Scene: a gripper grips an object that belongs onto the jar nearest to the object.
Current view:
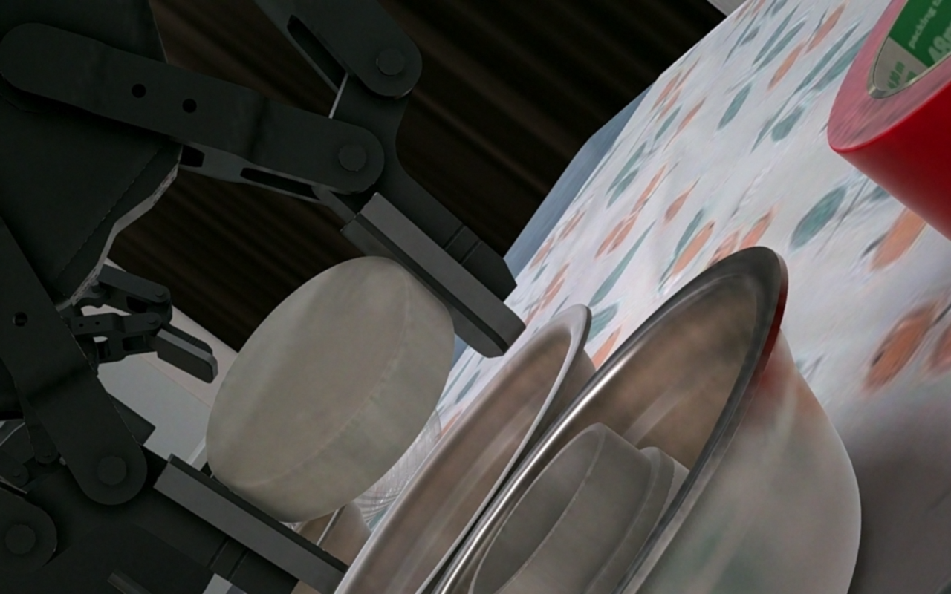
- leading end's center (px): [349, 404]
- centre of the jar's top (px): [534, 514]
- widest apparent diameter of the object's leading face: 276 px
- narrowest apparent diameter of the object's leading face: 139 px
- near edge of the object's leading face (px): [406, 451]
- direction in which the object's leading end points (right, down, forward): [0.63, 0.58, 0.52]
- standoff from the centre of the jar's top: 40.6 mm
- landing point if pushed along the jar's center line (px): [523, 531]
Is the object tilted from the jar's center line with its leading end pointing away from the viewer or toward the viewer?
away
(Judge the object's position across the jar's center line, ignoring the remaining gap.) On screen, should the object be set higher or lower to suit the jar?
higher
